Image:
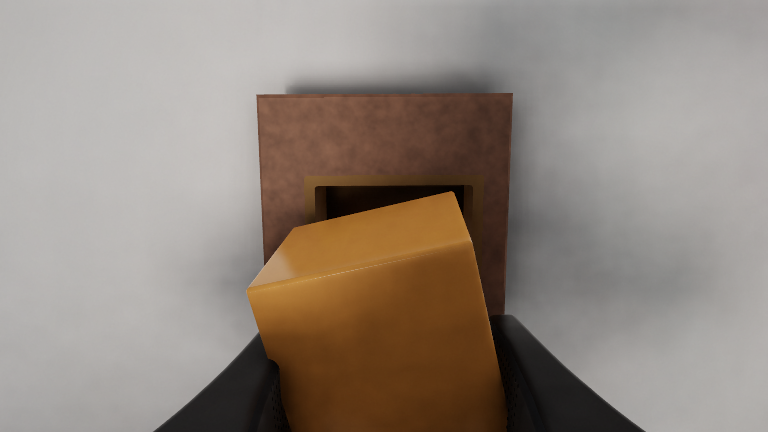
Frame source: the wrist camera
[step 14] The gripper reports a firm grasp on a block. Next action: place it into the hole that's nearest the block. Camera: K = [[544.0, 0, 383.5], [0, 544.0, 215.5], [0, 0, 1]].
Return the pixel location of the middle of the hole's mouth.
(393, 262)
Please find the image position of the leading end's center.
(390, 284)
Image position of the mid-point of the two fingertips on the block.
(394, 341)
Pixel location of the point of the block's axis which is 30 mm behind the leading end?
(385, 342)
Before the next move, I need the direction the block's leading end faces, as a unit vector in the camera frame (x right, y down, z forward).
[0.05, -0.25, 0.97]
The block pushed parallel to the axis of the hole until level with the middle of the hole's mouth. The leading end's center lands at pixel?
(391, 274)
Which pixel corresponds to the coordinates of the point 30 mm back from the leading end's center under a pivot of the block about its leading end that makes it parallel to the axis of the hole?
(387, 332)
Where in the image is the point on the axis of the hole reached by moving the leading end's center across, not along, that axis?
(392, 272)
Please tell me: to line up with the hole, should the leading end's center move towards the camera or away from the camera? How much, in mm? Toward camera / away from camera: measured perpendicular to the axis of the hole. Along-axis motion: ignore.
towards, 3 mm
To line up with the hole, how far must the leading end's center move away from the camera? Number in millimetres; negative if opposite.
-3
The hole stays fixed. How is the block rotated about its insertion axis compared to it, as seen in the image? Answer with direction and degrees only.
counterclockwise 13.1 degrees
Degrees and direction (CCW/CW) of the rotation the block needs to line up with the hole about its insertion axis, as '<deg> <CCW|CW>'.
13.1 CW
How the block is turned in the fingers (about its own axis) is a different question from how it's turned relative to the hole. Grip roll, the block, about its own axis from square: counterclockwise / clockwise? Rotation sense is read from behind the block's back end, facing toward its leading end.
counterclockwise
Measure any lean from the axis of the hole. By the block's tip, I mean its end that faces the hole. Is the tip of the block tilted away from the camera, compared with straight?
No
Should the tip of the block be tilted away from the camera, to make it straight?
Yes
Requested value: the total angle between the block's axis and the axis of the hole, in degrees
4.2°
